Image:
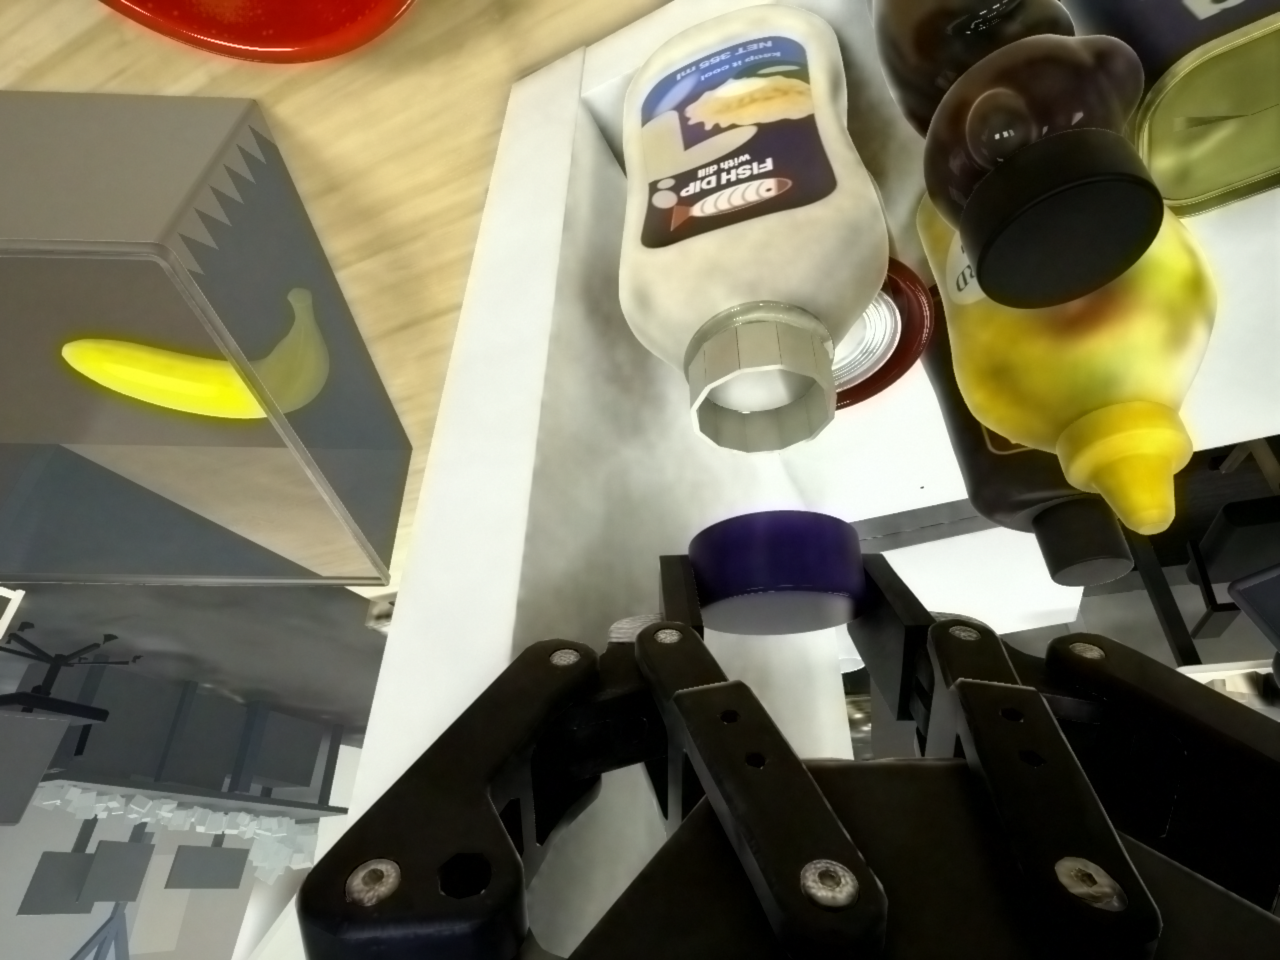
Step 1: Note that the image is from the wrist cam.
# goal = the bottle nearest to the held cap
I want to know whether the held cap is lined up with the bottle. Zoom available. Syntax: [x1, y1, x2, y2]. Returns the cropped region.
[570, 270, 930, 630]
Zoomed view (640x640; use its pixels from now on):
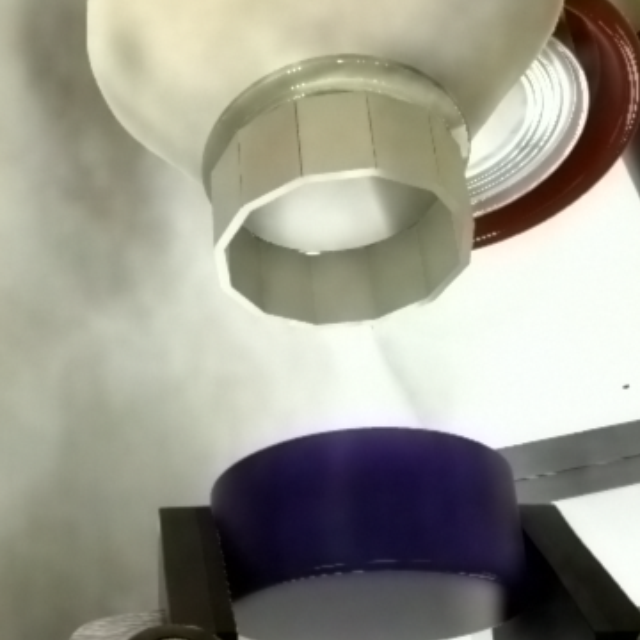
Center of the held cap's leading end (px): (356, 486)
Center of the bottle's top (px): (342, 256)
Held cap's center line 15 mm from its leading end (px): (367, 594)
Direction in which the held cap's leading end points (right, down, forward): [-0.01, -0.90, 0.44]
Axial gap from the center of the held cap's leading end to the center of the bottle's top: 30.1 mm
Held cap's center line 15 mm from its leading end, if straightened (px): (367, 590)
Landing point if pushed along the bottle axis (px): (336, 305)
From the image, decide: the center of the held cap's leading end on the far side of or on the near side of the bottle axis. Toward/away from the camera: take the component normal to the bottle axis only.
Far side
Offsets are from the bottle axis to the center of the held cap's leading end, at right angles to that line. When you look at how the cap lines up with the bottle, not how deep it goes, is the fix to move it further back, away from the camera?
No
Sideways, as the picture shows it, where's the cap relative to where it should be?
Too far left
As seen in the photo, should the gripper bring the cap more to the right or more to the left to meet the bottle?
It should bring it more to the right.
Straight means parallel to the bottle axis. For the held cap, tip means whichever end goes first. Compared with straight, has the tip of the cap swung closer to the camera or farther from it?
closer
